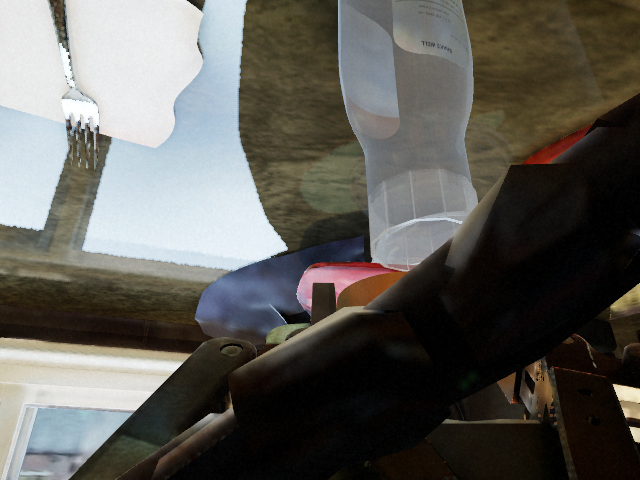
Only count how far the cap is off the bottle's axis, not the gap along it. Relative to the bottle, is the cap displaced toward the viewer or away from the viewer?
Toward the viewer

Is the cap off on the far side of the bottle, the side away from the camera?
No

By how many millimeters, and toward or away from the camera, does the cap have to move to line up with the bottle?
5 mm away from the camera.

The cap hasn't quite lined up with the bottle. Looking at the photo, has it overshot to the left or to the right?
It has overshot to the left.

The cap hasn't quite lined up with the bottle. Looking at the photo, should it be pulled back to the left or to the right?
It should be pulled back to the right.

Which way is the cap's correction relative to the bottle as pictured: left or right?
Right
